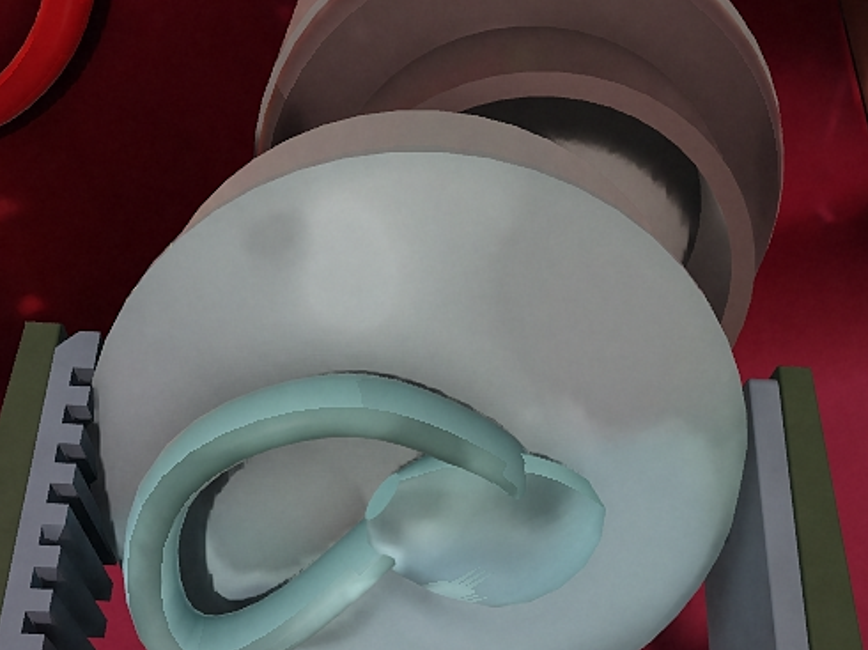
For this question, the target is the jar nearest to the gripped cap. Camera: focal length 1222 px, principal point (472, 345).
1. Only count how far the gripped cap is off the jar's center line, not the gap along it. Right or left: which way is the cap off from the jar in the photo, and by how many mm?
Left, 14.7 mm
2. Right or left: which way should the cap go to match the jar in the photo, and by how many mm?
Right, 14.7 mm
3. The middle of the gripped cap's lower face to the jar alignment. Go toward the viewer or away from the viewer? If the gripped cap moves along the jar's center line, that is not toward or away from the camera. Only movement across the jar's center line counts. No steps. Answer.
Toward
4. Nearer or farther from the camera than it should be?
farther
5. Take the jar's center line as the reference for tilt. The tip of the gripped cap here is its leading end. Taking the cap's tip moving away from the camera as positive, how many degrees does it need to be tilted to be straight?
-5.5°
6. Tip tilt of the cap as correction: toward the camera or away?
As correction, the tip should be tilted 5.5° toward the camera.
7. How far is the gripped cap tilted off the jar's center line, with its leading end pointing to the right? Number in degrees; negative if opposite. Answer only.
-0.8
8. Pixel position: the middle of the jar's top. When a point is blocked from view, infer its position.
(534, 286)
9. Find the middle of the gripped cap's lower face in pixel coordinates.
(420, 375)
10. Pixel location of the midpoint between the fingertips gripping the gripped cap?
(420, 403)
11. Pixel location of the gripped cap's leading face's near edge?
(397, 108)
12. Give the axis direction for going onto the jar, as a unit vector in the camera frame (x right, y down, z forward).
[-0.03, -0.51, 0.86]
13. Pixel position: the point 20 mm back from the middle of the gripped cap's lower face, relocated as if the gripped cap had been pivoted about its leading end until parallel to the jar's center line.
(418, 476)
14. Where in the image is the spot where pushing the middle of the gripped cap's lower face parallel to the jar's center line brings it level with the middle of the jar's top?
(422, 307)
